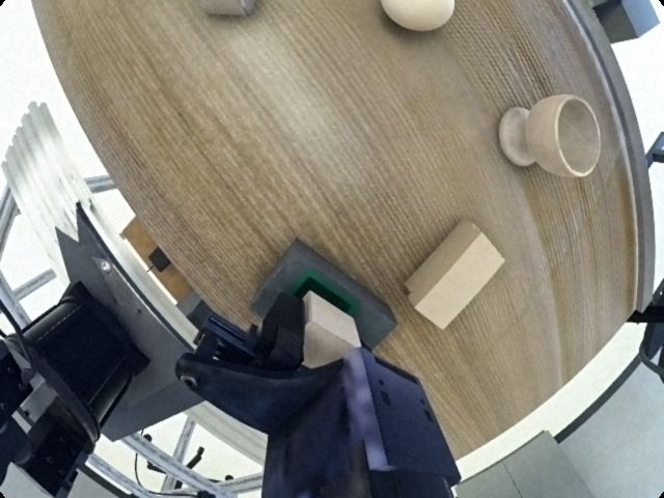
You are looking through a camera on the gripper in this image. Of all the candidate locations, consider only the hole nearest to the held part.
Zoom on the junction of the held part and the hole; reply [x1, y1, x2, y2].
[260, 240, 420, 400]
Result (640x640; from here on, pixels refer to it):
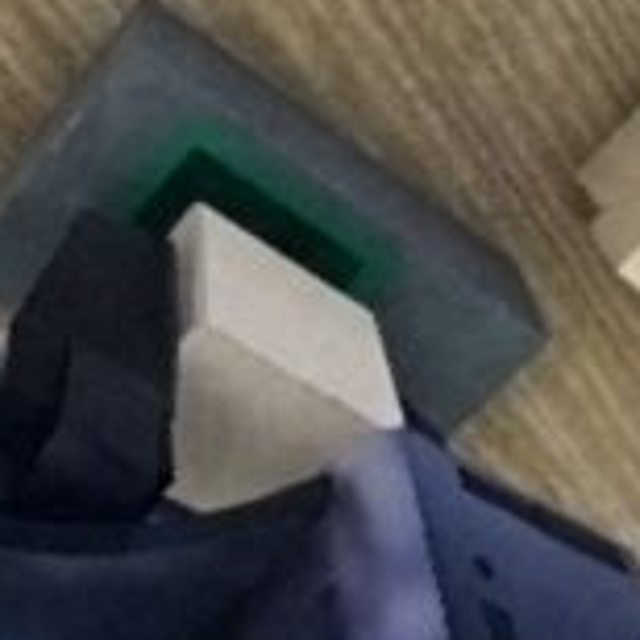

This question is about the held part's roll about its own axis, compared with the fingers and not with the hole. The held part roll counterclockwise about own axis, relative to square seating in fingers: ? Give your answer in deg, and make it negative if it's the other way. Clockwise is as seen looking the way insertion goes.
0

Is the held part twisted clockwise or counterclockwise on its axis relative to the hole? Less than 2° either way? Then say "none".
none

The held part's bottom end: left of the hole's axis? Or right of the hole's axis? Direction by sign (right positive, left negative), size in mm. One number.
1

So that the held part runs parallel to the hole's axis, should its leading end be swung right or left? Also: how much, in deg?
Right, 1°

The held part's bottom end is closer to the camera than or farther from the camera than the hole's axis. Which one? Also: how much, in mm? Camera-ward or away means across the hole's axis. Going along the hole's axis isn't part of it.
Farther, 2 mm

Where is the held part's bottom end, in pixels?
(223, 335)

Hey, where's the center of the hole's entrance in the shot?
(218, 281)

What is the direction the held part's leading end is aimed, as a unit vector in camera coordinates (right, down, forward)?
[-0.08, -0.29, 0.95]

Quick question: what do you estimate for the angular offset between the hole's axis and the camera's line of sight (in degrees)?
30°

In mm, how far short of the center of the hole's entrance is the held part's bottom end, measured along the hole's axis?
12 mm
